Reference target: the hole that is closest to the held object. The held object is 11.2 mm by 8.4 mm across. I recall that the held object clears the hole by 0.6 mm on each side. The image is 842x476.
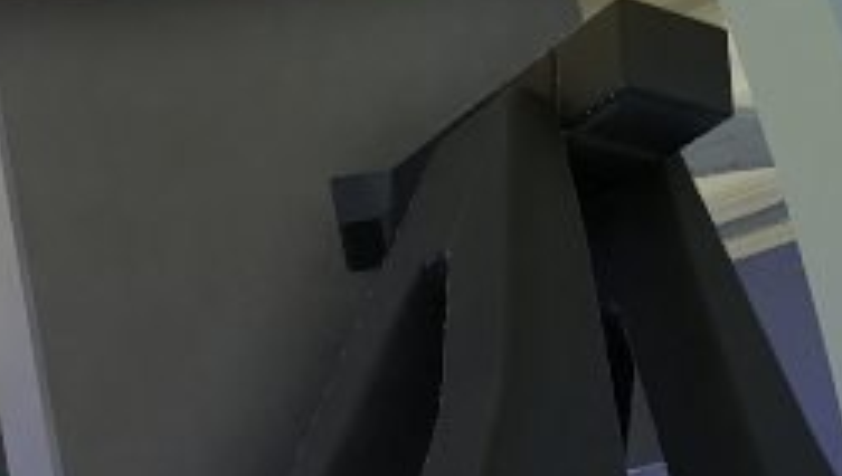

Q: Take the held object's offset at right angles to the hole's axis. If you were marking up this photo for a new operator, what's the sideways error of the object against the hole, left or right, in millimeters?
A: Right, 2.9 mm
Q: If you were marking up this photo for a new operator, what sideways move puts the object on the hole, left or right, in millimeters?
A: Left, 2.9 mm
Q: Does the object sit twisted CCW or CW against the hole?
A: It sits twisted 17° CW.
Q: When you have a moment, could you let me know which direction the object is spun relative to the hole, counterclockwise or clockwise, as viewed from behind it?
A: Clockwise
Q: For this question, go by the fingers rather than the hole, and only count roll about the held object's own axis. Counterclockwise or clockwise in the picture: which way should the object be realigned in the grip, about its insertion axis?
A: clockwise
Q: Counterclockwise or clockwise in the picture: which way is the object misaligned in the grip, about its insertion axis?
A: counterclockwise
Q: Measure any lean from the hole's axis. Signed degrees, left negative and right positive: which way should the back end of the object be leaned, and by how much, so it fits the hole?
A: -11°
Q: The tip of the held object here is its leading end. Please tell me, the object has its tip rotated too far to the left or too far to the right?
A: Too far to the left.
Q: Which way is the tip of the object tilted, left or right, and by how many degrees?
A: Left, 11 degrees
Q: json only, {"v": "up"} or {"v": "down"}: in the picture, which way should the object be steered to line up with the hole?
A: {"v": "up"}
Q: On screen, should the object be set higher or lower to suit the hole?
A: higher
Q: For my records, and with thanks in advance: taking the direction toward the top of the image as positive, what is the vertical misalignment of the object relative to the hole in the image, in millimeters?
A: -1.1 mm
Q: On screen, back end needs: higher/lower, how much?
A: Lower, 8°
